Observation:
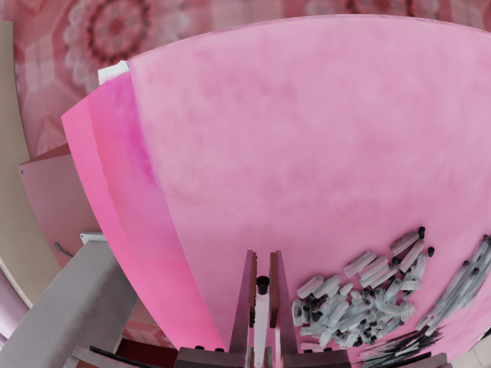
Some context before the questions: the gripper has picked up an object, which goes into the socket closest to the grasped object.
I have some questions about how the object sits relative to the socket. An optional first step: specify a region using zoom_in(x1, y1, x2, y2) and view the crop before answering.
zoom_in(210, 220, 310, 320)
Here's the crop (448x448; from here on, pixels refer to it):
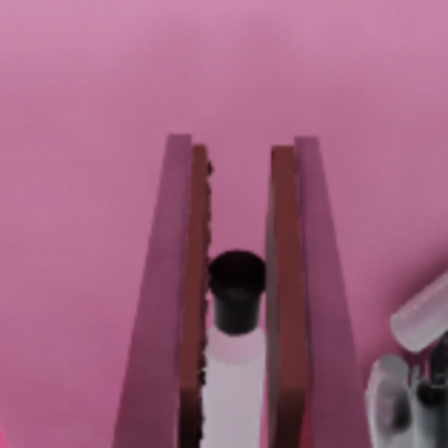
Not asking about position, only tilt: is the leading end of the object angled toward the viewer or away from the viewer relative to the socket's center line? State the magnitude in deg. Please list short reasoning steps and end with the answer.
Leading end at (236, 318)
10 mm back along its center line: (237, 275)
If it were straight, that would be at (238, 272)
The difference has a component of 2.8 px toward the viewer
At about 4.79 px/mm, that's 2.8 / 4.79 = 0.6 mm
Its tail end leans asin(0.6 / 10) = 3° that way, so its leading end points away from the viewer
Answer: Away, 3°
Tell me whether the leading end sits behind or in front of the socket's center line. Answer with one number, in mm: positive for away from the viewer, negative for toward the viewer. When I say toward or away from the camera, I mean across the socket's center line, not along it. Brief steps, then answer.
Leading end at (236, 318), socket at (235, 341)
Gap along the axis ≈ 2.7 mm
Pushed straight in, it lands at (235, 329)
Its miss has a component of 12.1 px away from the viewer
Scale that way ≈ 4.8 px/mm
Offset = 12.1 / 4.8 = 2.5 mm
Answer: 2.5
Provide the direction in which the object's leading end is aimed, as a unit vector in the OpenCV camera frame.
[0.03, 0.91, 0.42]
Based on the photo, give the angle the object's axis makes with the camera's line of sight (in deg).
39°
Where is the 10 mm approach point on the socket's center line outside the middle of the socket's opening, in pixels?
(236, 297)
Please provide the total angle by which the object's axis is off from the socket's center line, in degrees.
3°
